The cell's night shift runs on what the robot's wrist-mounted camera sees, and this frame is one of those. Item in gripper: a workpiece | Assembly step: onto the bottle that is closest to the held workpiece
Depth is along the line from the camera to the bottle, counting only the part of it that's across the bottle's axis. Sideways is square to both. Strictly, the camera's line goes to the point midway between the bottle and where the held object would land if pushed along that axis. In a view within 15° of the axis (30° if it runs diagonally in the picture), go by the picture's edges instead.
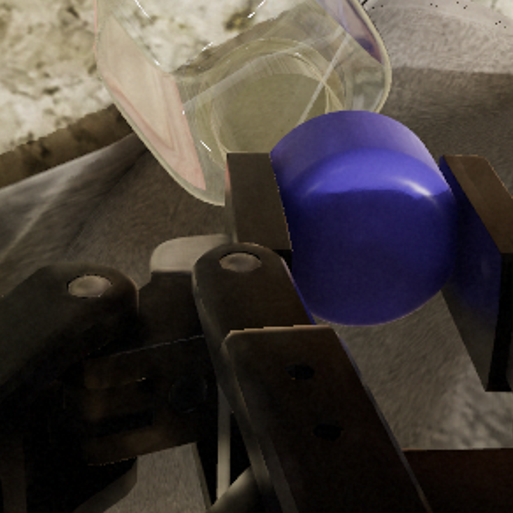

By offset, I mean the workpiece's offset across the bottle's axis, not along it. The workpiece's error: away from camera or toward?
Away from the camera.
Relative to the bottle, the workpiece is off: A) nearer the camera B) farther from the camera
B
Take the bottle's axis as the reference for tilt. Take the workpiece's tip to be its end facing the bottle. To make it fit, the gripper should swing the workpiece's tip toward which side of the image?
Left
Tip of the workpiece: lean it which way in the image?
Left
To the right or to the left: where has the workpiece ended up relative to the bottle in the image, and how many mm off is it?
To the right, 4.6 mm
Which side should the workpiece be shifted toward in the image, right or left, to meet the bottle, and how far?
Left, 4.6 mm
